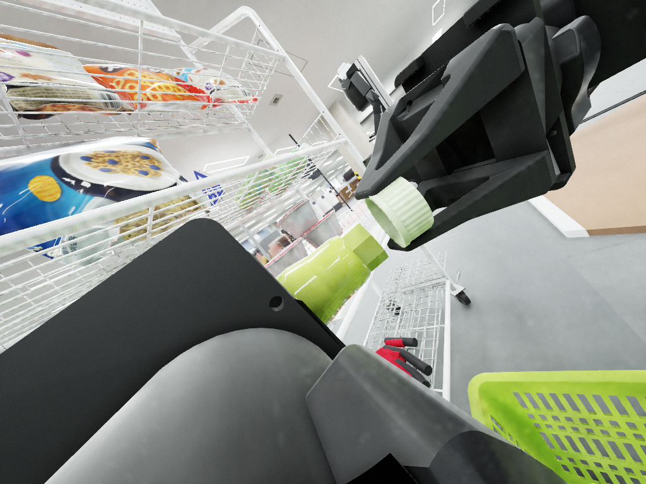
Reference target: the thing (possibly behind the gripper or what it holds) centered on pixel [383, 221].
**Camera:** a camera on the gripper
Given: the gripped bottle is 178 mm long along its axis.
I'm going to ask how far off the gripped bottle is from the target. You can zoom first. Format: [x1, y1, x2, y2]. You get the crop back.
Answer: [260, 150, 420, 310]
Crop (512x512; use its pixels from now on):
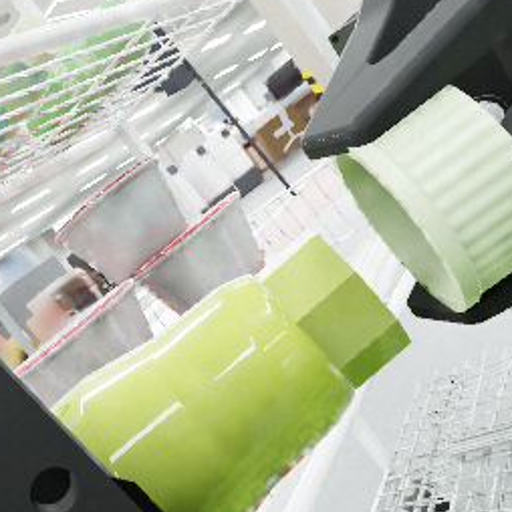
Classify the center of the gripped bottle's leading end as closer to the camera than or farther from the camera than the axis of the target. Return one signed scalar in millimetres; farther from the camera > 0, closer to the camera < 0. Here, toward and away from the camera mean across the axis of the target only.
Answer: 14.8
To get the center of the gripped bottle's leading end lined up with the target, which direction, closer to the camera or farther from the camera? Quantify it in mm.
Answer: Closer, 14.8 mm
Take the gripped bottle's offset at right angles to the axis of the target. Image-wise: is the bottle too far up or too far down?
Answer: Too far down
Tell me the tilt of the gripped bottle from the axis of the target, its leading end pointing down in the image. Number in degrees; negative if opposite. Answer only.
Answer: -4
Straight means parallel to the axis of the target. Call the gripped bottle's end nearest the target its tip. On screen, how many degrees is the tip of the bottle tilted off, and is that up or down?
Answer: 4°, up
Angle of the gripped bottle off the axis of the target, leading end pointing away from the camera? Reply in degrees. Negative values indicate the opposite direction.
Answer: 0
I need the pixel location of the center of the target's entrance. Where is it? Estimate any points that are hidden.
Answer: (394, 227)
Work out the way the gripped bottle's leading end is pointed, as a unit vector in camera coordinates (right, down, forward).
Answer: [0.74, -0.67, -0.10]
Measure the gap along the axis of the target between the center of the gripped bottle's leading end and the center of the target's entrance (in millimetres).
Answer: 8.2 mm
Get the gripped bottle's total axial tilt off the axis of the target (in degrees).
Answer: 4°
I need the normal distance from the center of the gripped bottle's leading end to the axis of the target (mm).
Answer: 15.3 mm
